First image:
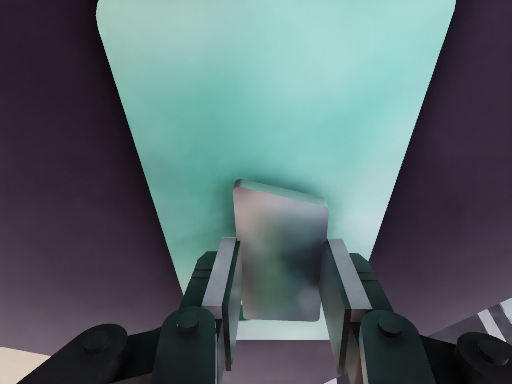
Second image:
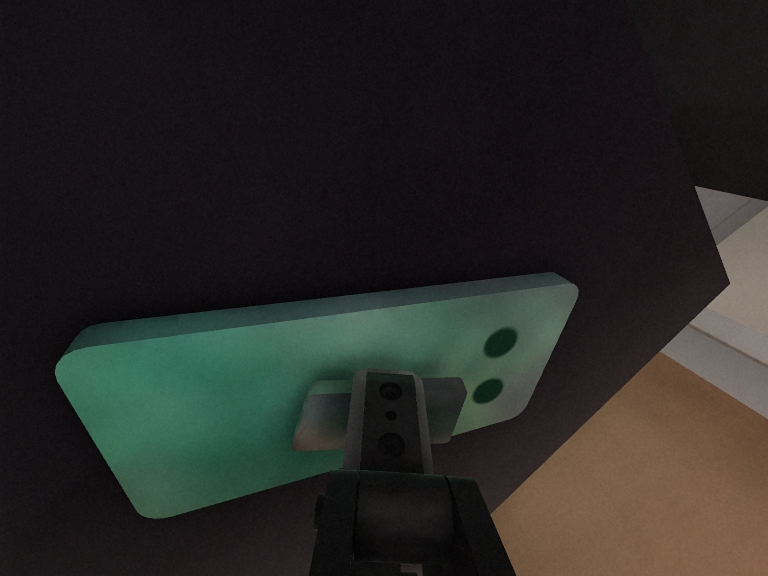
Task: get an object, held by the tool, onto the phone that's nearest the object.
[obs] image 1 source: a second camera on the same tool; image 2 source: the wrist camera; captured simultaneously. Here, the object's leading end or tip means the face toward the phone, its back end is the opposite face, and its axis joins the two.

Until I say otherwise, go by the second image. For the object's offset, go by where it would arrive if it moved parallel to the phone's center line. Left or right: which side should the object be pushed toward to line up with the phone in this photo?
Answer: right
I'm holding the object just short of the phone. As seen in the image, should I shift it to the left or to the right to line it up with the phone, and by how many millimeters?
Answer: To the right, 2.8 mm
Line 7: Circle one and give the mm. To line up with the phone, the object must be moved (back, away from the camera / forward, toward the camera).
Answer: Back, away from the camera, 4.4 mm
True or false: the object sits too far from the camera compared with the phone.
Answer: False
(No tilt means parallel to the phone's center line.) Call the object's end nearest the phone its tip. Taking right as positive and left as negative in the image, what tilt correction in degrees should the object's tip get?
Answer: -13°
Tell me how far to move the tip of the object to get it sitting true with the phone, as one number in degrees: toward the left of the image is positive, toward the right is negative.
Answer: 13°
